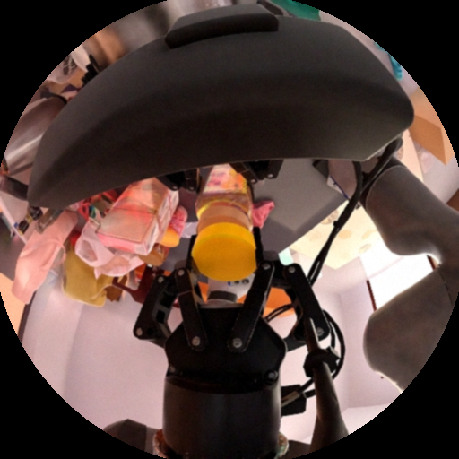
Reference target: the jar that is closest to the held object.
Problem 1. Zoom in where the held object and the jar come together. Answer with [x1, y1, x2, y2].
[180, 190, 280, 290]
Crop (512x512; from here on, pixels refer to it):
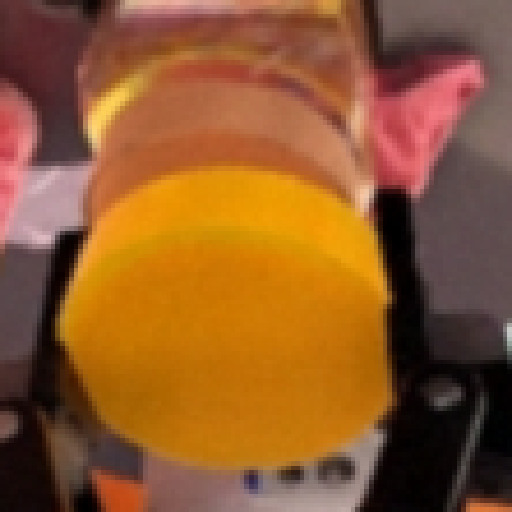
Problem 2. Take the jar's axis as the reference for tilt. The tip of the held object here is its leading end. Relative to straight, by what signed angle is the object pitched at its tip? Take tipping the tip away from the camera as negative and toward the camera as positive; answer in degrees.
-13°
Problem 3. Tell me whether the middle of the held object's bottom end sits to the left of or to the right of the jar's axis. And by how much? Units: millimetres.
right, 4.9 mm
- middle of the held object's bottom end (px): (236, 305)
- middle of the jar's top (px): (219, 231)
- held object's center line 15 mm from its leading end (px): (230, 365)
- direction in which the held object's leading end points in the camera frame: [0.06, -0.57, 0.82]
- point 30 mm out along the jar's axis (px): (202, 364)
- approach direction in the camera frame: [0.07, -0.74, 0.66]
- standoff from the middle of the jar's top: 17.4 mm
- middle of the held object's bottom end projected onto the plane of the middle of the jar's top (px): (244, 231)
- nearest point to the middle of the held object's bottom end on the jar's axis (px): (209, 304)
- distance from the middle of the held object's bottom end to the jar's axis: 4.9 mm
